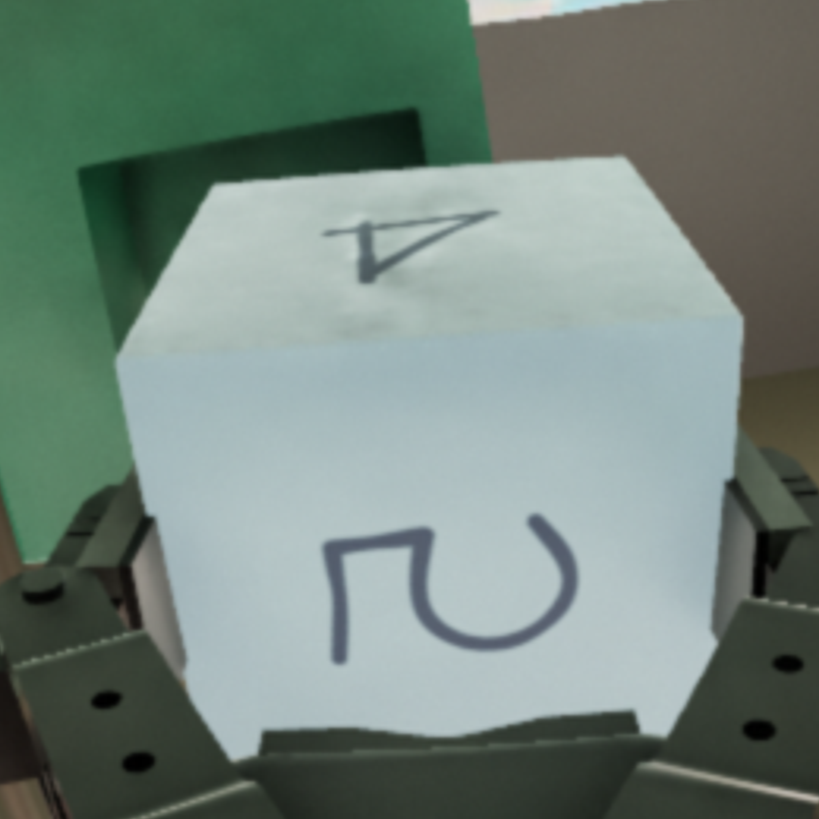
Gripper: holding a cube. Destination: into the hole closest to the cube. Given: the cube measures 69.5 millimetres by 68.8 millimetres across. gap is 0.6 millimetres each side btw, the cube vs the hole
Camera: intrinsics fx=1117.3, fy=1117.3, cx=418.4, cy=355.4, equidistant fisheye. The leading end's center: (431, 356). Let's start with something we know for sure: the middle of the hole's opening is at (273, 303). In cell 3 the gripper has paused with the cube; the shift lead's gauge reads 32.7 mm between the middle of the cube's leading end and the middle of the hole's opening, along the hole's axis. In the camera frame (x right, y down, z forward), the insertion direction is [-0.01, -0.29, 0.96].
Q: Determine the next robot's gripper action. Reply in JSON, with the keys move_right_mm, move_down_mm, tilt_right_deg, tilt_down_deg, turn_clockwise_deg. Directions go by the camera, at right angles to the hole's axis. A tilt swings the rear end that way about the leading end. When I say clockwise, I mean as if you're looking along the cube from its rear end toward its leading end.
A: {"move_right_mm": -31.6, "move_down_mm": -1.3, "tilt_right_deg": 0, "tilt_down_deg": -7, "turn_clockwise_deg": -5}
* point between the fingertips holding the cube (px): (441, 498)
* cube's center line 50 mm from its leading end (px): (441, 507)
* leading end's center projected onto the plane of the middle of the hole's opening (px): (428, 309)
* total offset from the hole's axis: 31.7 mm
